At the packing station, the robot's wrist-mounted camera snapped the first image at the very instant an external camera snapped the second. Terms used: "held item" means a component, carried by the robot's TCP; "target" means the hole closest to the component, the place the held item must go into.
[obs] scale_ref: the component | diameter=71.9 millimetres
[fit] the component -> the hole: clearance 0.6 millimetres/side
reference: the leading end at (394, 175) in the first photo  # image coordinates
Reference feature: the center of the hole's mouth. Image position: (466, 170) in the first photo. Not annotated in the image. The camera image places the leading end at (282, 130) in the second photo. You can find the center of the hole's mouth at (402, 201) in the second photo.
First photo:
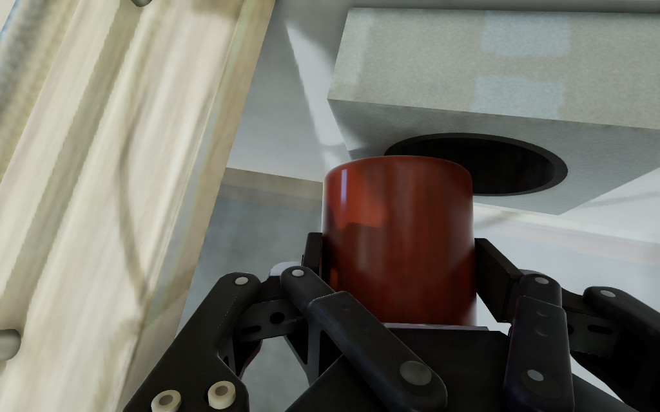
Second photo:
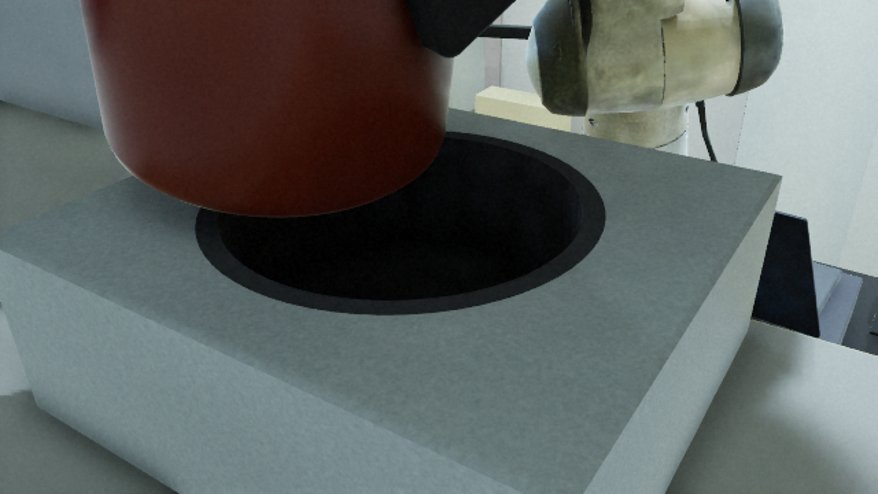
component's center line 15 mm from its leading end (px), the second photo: (280, 67)
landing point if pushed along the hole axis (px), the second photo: (286, 164)
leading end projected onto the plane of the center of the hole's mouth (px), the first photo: (397, 160)

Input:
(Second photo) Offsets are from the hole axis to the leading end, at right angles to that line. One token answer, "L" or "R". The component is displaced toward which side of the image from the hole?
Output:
L
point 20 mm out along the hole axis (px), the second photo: (398, 107)
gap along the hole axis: 8.1 mm
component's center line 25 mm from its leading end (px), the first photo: (394, 224)

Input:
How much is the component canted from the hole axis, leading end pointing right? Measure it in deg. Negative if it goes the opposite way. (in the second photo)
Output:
-5

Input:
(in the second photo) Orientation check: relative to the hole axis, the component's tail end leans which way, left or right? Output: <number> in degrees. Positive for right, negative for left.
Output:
5
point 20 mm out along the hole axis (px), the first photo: (460, 209)

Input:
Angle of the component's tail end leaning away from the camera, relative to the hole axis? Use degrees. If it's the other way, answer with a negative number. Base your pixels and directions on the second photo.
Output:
-9

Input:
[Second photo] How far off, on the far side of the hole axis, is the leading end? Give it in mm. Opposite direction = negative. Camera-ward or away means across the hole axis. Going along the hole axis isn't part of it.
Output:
23.4

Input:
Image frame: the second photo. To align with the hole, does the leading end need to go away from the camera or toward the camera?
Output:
toward
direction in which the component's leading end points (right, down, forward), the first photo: [0.04, -0.98, 0.17]
